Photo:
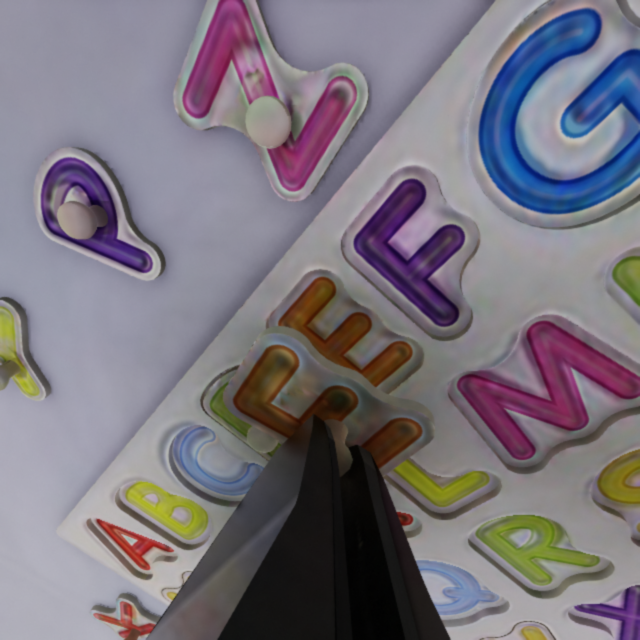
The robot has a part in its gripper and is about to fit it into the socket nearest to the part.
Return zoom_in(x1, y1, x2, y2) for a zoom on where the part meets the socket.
zoom_in(140, 210, 490, 560)
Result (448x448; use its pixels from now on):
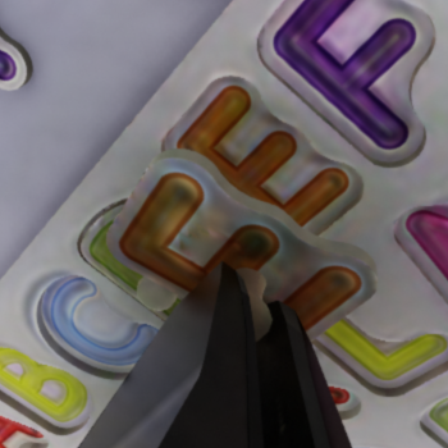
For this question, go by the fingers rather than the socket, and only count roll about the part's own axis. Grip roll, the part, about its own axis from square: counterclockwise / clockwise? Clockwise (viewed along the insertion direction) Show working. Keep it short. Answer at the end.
Across its leading end, its midline runs from [132, 191] to [337, 309]
Square in the fingers, that would run from [144, 175] to [320, 319]
So it's rolled about 12° counterclockwise
Answer: counterclockwise
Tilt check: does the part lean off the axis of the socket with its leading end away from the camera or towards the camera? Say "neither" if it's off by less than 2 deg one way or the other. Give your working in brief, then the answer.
Leading end at [238, 252]
10 mm back along its center line: [227, 295]
If it were straight, that would be at [228, 290]
The difference has a component of 6.1 px away from the camera
At about 4.54 px/mm, that's 6.1 / 4.54 = 1.3 mm
Its back end leans asin(1.3 / 10) = 7° that way, so its leading end points towards the camera
Answer: towards
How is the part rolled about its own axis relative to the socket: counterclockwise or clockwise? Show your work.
Across its leading end, its midline runs from [132, 191] to [337, 309]
Matched to the socket, that would run from [138, 182] to [328, 315]
So it's rolled about 7° counterclockwise
Answer: counterclockwise
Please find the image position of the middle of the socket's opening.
[259, 171]
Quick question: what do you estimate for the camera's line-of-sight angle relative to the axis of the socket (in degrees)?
29 deg
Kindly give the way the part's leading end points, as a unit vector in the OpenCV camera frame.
[0.20, -0.53, 0.82]
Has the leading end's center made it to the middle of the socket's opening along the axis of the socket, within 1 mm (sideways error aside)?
no
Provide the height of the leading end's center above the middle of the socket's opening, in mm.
31.4 mm
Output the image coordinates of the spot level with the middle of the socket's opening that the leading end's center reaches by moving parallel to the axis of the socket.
[259, 171]
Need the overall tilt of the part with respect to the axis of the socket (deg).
8 deg
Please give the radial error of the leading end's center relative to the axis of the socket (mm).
0.1 mm
